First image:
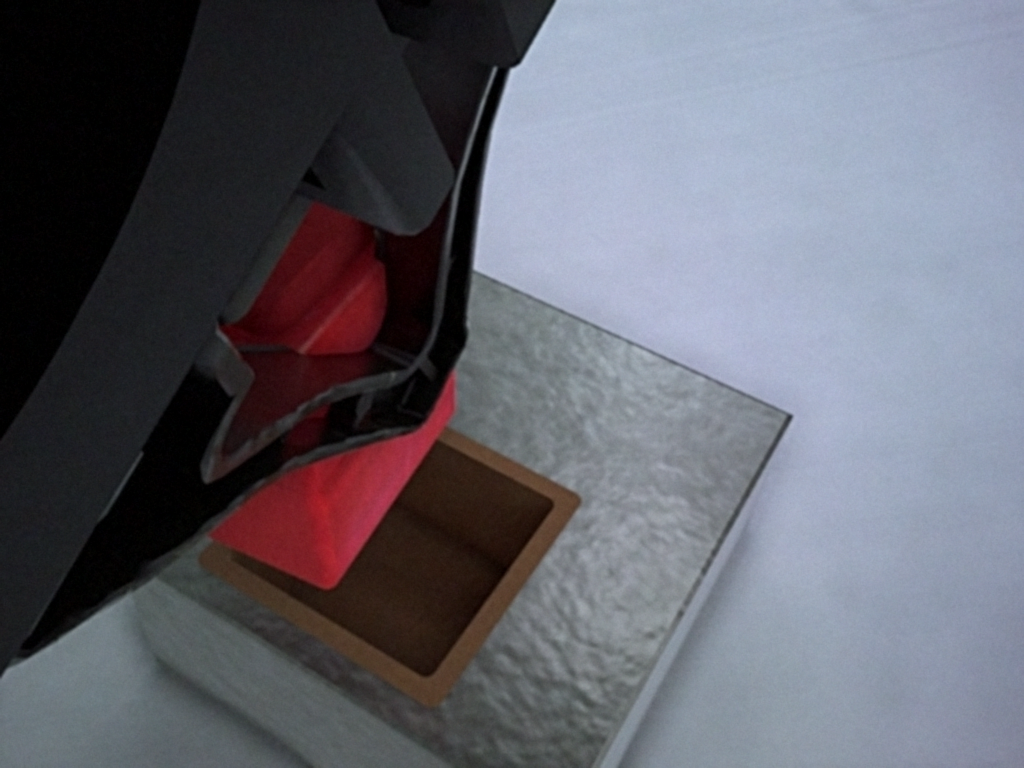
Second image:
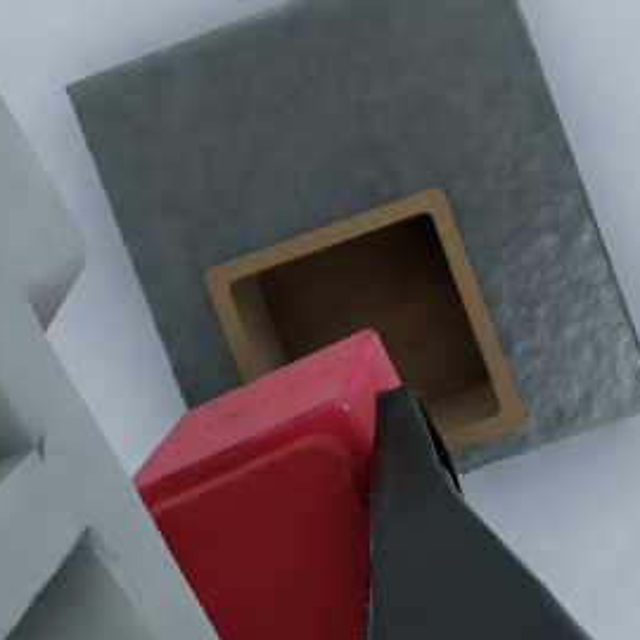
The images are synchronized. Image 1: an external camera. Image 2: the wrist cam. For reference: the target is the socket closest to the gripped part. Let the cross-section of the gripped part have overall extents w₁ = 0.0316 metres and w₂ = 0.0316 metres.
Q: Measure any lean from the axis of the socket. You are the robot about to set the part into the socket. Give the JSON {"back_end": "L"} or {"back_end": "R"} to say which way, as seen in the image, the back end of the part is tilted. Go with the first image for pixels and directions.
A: {"back_end": "L"}
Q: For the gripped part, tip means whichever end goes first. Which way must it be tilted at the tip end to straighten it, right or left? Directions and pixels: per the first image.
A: left
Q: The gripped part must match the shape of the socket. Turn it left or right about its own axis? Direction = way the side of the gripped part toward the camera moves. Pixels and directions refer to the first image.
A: Left
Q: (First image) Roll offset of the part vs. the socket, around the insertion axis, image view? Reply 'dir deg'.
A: ccw 5.7
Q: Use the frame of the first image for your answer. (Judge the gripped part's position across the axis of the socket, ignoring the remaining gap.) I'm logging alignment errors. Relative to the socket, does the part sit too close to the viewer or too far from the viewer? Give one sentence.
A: It sits too close to the viewer.
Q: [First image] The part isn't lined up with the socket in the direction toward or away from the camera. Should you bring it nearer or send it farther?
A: Farther
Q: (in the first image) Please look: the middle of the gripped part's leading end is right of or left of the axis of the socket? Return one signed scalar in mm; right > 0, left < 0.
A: -13
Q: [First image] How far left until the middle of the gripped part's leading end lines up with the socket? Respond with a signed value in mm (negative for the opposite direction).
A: -13
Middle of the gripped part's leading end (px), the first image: (291, 447)
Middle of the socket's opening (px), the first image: (397, 528)
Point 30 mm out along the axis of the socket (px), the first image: (394, 391)
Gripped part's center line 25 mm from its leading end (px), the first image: (261, 302)
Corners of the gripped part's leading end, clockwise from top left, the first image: (260, 331), (459, 406), (331, 592), (109, 492)
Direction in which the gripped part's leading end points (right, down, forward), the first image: [-0.03, 0.68, 0.73]
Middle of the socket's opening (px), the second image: (364, 347)
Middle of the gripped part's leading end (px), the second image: (323, 467)
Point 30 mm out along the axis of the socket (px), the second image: (349, 390)
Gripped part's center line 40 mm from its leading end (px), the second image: (278, 581)
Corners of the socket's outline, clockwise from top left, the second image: (226, 282), (429, 209), (503, 413), (300, 483)
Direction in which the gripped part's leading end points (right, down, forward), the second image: [0.08, -0.11, 0.99]
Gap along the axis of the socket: 24 mm
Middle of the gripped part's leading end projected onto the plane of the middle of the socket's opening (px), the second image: (338, 425)
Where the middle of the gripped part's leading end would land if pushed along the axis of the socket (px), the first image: (305, 551)
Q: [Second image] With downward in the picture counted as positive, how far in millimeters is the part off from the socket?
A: +13 mm
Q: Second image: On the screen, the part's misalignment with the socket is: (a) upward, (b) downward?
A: (b) downward
